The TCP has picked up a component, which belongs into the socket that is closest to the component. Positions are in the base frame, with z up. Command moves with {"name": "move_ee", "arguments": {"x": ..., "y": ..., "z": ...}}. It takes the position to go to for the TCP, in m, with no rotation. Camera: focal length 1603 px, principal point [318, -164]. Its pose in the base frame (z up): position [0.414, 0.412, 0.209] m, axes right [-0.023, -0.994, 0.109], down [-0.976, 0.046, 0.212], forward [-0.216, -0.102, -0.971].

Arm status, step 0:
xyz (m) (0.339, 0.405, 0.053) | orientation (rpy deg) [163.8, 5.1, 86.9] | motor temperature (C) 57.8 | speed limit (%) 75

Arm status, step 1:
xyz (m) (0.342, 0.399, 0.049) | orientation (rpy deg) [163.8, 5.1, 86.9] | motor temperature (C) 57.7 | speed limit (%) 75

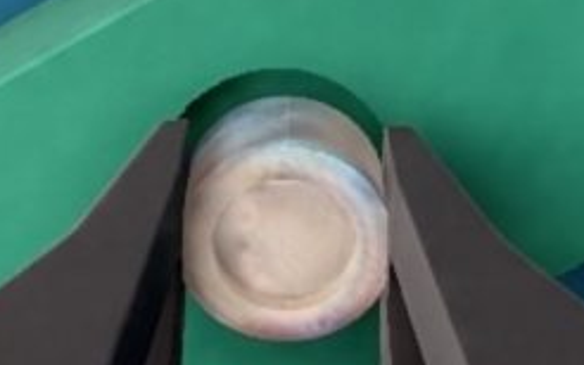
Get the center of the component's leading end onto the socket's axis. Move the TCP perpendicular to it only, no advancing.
{"name": "move_ee", "arguments": {"x": 0.341, "y": 0.400, "z": 0.049}}
